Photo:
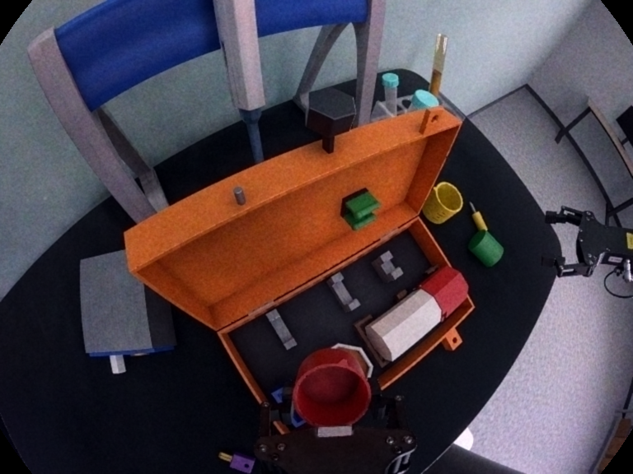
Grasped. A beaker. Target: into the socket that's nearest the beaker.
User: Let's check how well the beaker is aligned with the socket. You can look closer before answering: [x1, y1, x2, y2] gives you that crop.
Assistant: [210, 260, 410, 460]
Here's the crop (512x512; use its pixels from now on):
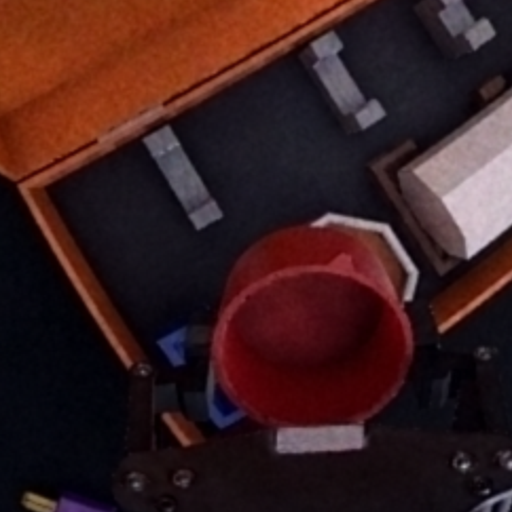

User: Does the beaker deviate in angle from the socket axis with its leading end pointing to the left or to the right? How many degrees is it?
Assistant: right, 9.0°

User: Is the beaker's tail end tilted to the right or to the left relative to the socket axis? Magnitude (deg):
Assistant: left, 9.0°

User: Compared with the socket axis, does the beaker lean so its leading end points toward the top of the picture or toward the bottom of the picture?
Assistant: up

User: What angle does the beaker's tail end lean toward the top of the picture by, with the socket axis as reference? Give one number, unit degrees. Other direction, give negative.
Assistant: -10.2

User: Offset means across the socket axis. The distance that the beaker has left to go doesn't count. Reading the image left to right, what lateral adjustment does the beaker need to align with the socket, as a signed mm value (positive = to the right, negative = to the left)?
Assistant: +27.0 mm

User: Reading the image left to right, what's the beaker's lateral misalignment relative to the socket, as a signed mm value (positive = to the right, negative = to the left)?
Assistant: -27.0 mm

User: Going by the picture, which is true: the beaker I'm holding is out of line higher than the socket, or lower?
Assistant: higher

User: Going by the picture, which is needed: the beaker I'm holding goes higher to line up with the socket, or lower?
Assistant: lower
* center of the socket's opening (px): (342, 290)
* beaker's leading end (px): (308, 301)
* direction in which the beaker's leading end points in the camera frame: [0.02, 0.17, 0.98]

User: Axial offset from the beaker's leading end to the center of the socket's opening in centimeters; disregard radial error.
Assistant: Unclear from this far: roughly 5.20 to 8.30 cm. A closer look would help.
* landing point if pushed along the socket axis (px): (280, 274)
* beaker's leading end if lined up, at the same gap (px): (384, 319)
